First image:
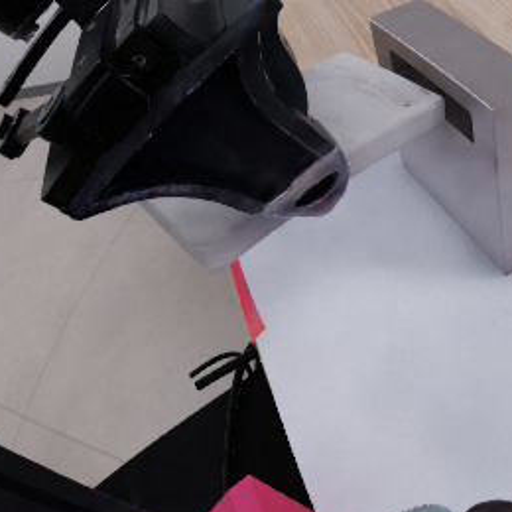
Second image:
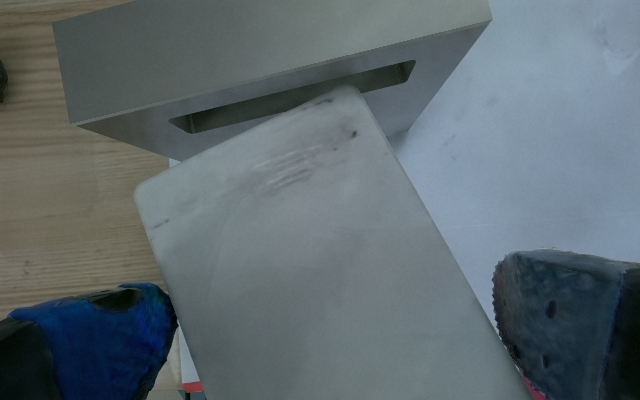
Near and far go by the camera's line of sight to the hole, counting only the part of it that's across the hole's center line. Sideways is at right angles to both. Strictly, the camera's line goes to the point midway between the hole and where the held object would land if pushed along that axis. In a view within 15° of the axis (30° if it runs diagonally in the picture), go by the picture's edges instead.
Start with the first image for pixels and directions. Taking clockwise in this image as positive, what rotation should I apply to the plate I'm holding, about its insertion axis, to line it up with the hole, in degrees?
-3°

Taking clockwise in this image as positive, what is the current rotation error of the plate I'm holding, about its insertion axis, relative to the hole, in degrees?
+3°

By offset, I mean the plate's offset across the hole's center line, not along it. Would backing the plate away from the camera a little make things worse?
Yes

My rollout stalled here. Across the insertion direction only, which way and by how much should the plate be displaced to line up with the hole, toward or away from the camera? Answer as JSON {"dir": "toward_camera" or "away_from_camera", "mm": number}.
{"dir": "toward_camera", "mm": 10}

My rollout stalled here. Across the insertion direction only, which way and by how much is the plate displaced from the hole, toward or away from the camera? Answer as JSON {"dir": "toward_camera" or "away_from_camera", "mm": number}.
{"dir": "away_from_camera", "mm": 10}

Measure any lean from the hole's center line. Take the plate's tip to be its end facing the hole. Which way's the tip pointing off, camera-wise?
Away from the camera.

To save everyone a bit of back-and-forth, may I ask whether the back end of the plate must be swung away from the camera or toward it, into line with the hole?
Away

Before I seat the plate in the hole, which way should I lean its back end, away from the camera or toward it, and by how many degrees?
Away from the camera, by 17 degrees.

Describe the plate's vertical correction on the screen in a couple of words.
Move it down

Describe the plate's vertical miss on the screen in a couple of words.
Too far up

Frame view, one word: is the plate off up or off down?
up
